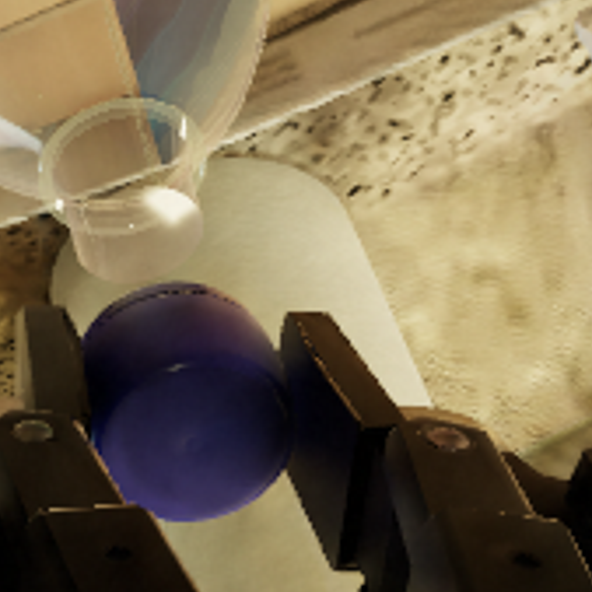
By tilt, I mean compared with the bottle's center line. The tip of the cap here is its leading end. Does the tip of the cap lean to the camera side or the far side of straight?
It leans to the far side, by 19°.

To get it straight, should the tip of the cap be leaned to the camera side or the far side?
Lean it 19° to the camera side.

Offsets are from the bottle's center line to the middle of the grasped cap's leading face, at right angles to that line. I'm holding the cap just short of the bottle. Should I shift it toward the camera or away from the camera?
I should shift it away from the camera.
